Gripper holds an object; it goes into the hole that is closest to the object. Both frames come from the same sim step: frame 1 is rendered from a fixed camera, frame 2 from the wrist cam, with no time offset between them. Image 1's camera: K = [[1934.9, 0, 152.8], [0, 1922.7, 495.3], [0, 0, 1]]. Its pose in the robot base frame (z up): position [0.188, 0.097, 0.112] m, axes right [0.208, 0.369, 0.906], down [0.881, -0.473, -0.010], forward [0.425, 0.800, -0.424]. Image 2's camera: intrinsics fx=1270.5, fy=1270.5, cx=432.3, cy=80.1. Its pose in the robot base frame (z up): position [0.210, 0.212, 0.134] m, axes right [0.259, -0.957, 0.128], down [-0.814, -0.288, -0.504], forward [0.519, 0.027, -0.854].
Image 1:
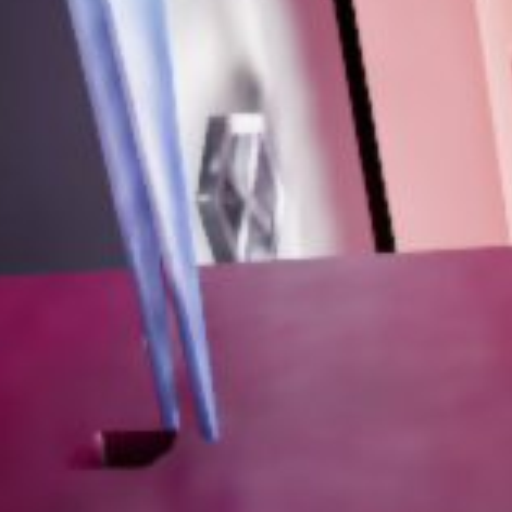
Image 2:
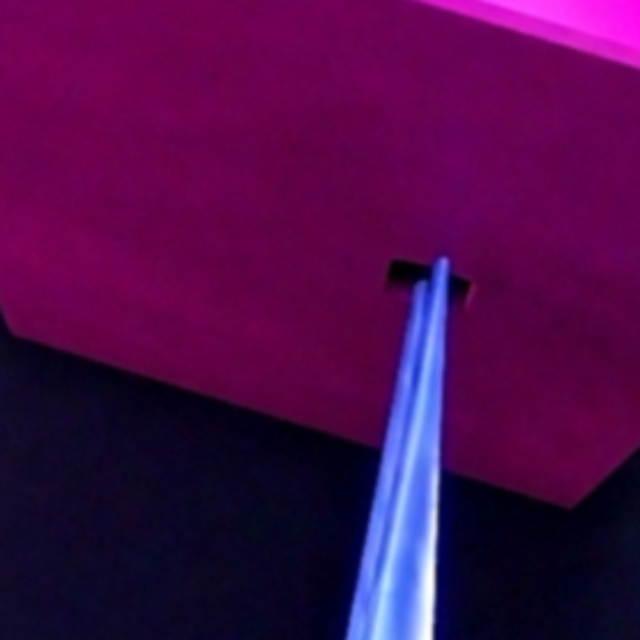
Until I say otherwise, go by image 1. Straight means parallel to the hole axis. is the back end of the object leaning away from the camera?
no
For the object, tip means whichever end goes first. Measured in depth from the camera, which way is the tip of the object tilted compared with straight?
Away from the camera
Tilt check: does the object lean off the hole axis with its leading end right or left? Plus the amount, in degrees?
3 degrees left
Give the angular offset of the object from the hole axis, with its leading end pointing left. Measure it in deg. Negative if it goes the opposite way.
+3
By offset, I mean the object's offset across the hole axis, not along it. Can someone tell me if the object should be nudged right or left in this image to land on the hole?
It should be nudged left.
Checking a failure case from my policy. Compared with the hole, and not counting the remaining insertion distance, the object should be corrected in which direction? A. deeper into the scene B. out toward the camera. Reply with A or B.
A
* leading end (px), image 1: [191, 431]
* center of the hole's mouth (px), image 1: [123, 449]
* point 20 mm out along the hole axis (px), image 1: [60, 189]
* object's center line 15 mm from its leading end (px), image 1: [161, 248]
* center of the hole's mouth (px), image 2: [428, 287]
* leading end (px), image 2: [431, 273]
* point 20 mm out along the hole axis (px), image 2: [343, 579]
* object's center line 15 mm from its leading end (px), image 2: [405, 497]
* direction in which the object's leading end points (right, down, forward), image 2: [0.10, -0.78, 0.62]
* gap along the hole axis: 1 mm
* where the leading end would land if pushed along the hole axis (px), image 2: [436, 256]
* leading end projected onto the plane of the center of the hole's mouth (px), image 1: [194, 446]
